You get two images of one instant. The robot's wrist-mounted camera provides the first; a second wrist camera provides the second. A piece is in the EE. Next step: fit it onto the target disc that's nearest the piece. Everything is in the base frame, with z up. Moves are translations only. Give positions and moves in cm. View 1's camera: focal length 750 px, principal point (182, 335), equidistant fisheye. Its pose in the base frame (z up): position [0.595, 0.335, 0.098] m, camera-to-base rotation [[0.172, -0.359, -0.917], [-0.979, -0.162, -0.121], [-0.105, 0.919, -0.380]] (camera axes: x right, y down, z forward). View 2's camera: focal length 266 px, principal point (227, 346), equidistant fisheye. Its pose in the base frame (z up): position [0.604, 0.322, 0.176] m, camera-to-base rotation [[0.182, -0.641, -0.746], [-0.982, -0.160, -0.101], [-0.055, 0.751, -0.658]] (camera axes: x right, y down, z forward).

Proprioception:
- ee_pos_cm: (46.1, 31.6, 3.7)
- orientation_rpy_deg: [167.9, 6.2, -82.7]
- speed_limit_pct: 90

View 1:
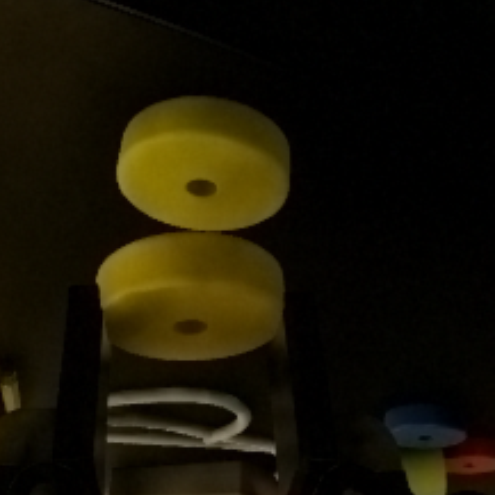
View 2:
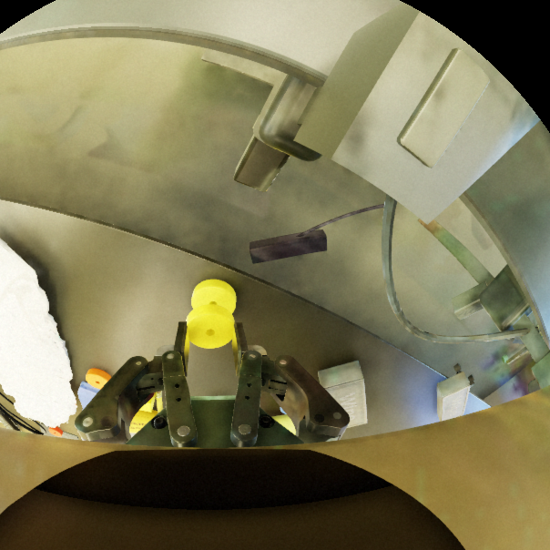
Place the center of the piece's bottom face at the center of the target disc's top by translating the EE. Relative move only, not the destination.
(0.0, 0.0, -2.1)
